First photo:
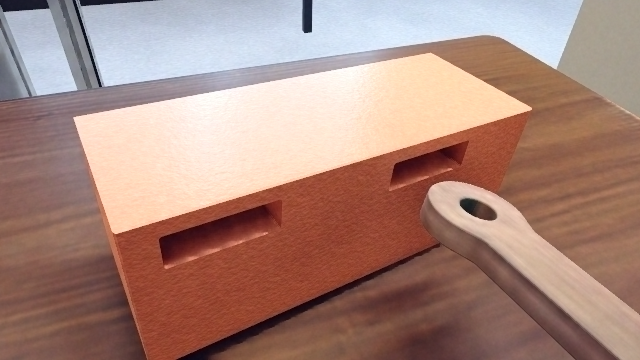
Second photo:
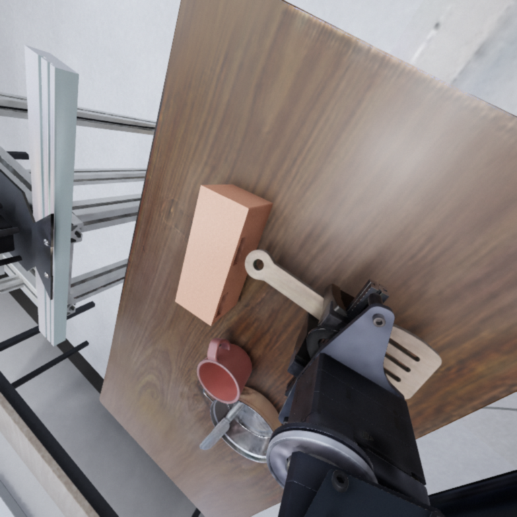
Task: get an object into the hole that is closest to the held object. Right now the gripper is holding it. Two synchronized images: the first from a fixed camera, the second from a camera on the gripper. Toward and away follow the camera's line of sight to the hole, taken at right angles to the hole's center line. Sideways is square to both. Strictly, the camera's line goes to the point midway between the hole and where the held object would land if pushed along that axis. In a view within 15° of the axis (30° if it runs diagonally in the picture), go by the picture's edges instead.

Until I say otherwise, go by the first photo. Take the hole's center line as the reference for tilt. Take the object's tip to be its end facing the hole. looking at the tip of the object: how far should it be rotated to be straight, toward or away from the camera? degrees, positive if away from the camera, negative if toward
-6°

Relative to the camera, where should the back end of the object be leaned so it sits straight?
Away from the camera

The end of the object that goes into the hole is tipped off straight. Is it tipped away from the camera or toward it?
away

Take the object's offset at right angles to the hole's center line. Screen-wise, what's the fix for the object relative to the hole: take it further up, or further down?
Take it further up on the screen.

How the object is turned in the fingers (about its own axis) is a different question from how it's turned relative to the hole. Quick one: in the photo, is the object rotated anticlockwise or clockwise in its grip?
It's rotated clockwise in its grip.

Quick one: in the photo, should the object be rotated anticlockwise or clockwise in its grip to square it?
It should be rotated anticlockwise in its grip.

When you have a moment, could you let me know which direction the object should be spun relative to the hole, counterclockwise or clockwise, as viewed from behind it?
Counterclockwise

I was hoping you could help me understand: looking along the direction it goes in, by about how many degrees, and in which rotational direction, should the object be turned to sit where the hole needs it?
11° counterclockwise
